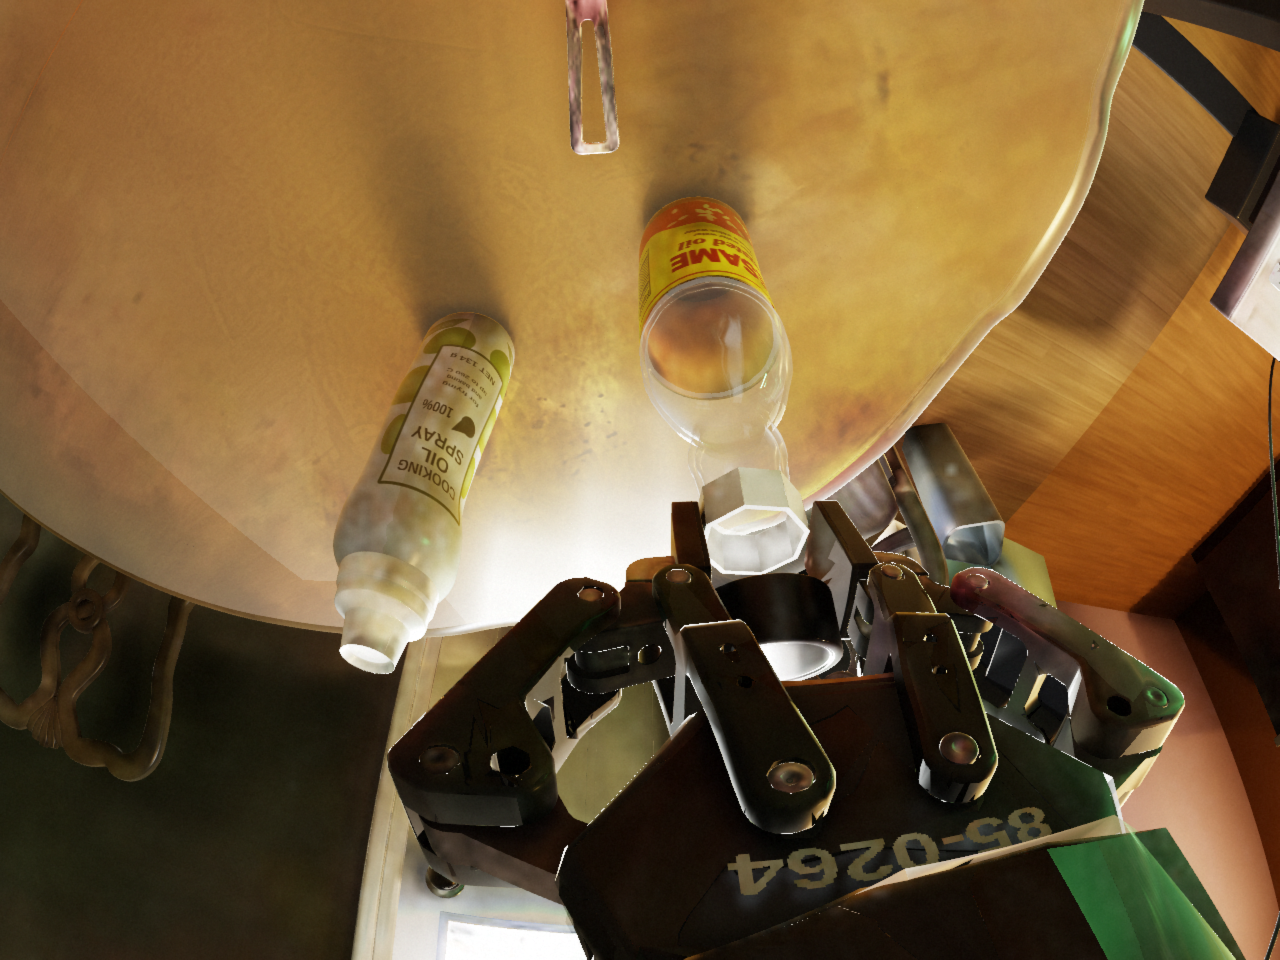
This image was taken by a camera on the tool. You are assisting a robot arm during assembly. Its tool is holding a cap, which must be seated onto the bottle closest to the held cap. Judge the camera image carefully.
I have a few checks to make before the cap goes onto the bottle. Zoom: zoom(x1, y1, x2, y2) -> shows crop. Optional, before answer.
zoom(600, 410, 880, 690)
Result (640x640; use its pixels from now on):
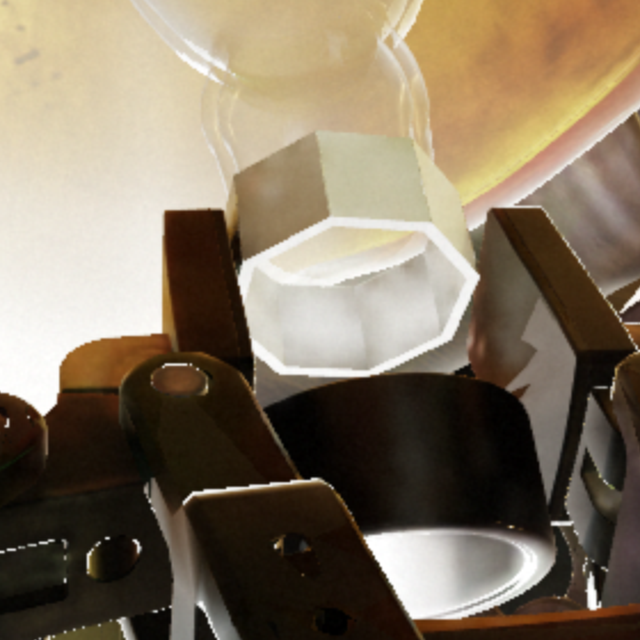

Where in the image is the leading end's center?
(373, 442)

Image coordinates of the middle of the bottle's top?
(352, 302)

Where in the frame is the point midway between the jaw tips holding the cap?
(345, 286)

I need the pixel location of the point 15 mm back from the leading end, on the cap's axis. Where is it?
(389, 569)

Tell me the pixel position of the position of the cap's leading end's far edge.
(383, 500)

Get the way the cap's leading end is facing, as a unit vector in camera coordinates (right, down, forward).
[-0.02, -0.80, 0.59]

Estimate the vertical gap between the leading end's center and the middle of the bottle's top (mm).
17.4 mm

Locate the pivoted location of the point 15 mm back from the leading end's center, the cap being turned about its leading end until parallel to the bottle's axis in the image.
(391, 559)

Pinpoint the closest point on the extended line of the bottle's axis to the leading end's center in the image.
(372, 424)

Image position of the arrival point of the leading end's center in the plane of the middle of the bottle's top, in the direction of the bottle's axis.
(354, 321)

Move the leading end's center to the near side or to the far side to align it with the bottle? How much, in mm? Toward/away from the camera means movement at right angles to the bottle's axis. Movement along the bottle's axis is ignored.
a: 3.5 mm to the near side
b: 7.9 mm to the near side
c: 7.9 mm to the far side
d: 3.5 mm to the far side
a

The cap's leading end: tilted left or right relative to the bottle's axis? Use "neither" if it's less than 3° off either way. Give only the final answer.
neither

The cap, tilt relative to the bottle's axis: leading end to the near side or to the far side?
Near side

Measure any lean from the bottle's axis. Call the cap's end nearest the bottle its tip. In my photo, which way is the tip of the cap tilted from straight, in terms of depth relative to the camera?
Toward the camera
